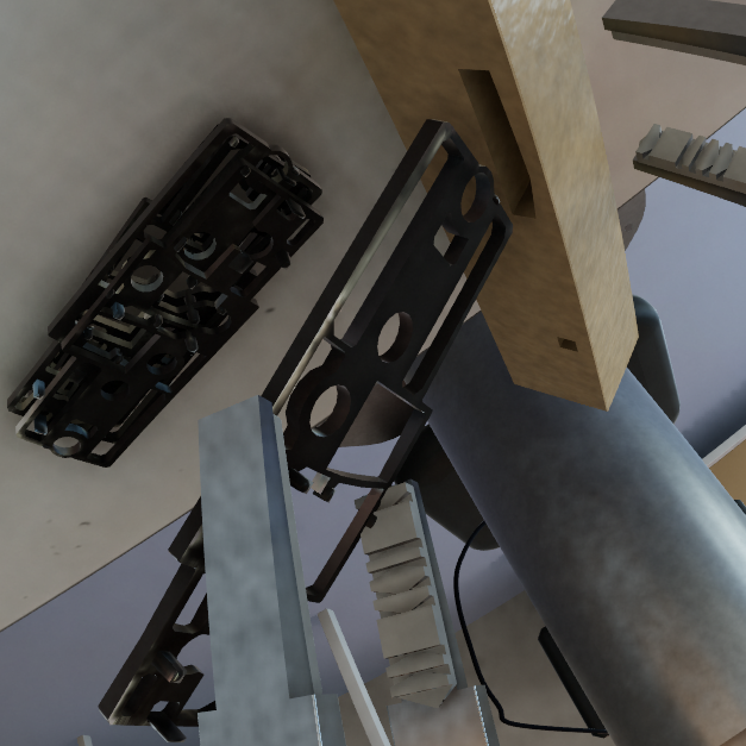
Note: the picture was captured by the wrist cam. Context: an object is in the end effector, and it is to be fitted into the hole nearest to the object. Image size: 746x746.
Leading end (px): (482, 167)
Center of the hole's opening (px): (504, 149)
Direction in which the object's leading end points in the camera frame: [0.50, -0.85, 0.19]
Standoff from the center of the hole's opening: 9.2 mm
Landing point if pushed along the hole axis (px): (501, 135)
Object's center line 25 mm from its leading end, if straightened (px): (423, 267)
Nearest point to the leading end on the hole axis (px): (486, 182)
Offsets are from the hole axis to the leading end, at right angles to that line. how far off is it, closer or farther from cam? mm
closer, 3.7 mm
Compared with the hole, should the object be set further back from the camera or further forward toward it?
Further back
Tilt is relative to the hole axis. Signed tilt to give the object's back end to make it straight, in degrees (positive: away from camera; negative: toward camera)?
-12.8°
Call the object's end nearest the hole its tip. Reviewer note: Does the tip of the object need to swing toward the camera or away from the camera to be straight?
The tip needs to swing 12.8° away from the camera.
